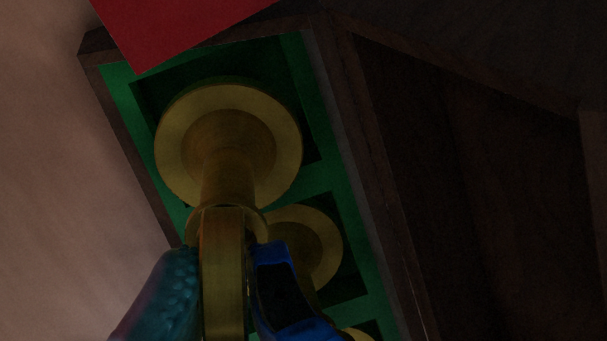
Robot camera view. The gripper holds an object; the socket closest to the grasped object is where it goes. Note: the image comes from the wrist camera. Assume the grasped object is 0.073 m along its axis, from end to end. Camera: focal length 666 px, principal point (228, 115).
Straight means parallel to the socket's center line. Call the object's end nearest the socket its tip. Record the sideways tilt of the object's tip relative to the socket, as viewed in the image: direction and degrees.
Right, 5°
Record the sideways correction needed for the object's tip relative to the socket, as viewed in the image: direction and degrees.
Left, 5°
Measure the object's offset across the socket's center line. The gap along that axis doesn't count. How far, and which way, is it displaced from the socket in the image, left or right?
1.0 mm left
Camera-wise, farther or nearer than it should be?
Farther
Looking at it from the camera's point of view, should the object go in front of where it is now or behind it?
front
